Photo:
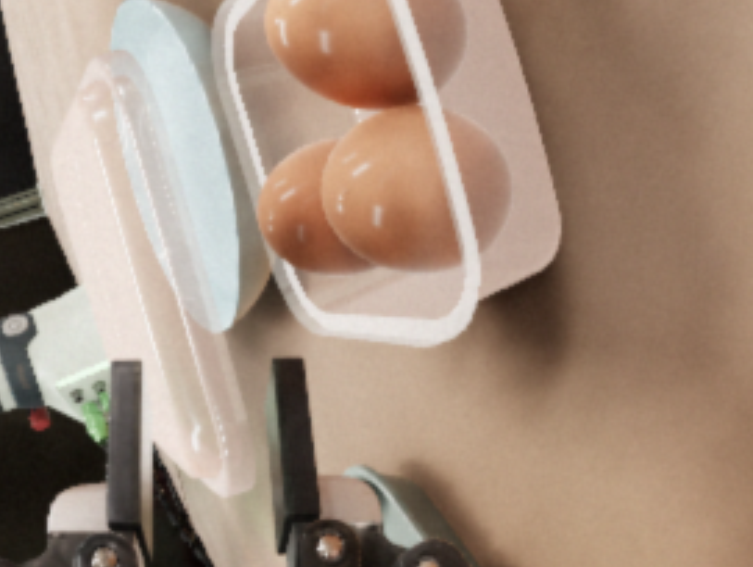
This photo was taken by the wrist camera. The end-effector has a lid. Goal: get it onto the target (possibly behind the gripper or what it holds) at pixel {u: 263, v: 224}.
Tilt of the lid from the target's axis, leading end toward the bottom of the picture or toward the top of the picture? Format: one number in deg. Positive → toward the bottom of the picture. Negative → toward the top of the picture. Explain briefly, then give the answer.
Leading end at (150, 275)
10 mm back along its center line: (113, 287)
If it were straight, that would be at (113, 287)
The difference has a component of 0.3 px toward the top of the picture
At about 3.88 px/mm, that's 0.3 / 3.88 = 0.1 mm
Its rear end leans asin(0.1 / 10) = 1° that way, so its leading end points toward the bottom of the picture
So: 1

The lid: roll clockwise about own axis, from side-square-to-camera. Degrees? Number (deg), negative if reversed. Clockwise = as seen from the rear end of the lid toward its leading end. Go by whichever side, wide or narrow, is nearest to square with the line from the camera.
4

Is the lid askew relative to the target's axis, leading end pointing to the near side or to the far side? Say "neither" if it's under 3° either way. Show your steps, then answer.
If it were straight, the lid would be seen about 79° from end-on
It's seen about 78° from end-on
Its rear end leans 79 - 78 = 1° to the near side, so its leading end points to the far side
So: neither

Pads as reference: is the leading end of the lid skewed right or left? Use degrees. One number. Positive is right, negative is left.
68
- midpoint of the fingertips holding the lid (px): (209, 388)
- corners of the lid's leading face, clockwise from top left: (134, 17), (274, 518), (161, 420), (74, 126)
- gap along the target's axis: 33.9 mm
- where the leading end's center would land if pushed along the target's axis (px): (267, 239)
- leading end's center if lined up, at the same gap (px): (145, 259)
